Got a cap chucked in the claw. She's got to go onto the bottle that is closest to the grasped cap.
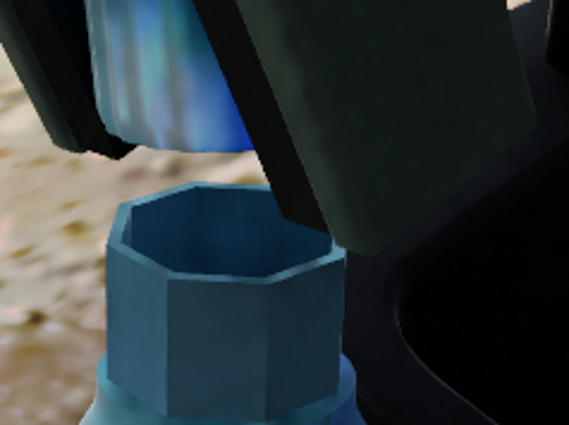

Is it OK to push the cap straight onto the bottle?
No. Tilt the cap's top 7° right and 5° towards the camera, pivoting on its bottom. Move the cap 3 mm left and 10 mm away from the camera. Then push it straight on.
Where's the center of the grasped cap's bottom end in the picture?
[261, 102]
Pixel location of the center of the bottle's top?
[229, 230]
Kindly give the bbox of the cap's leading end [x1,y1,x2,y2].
[99, 56, 425, 154]
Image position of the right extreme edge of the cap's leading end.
[425, 86]
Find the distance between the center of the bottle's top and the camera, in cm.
22.1 cm
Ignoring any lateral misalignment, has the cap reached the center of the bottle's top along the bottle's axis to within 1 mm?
no
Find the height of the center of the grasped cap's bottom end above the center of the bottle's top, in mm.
18
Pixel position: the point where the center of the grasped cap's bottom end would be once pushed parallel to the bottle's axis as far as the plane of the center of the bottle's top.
[256, 272]
